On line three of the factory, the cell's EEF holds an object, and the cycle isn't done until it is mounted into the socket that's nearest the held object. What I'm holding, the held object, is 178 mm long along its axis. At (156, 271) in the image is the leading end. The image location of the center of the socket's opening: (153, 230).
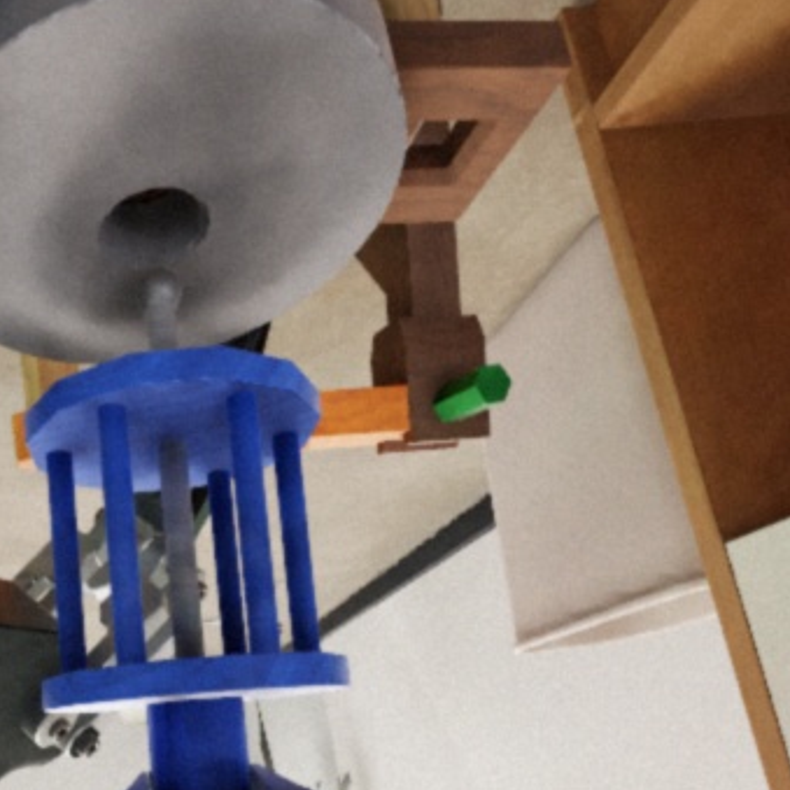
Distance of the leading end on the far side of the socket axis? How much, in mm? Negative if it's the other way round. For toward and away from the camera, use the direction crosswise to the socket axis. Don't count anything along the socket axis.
9.2
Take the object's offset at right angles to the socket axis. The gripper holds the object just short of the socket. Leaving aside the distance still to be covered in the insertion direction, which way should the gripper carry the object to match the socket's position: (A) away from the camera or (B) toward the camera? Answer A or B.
B
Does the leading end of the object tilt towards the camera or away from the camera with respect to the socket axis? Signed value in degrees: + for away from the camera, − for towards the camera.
-3.5
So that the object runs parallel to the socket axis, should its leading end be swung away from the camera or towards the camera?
away
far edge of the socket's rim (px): (159, 264)
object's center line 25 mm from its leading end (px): (168, 406)
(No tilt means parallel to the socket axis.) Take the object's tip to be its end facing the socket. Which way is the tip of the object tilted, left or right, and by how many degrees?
Right, 4.3 degrees
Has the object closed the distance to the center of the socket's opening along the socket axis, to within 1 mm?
yes
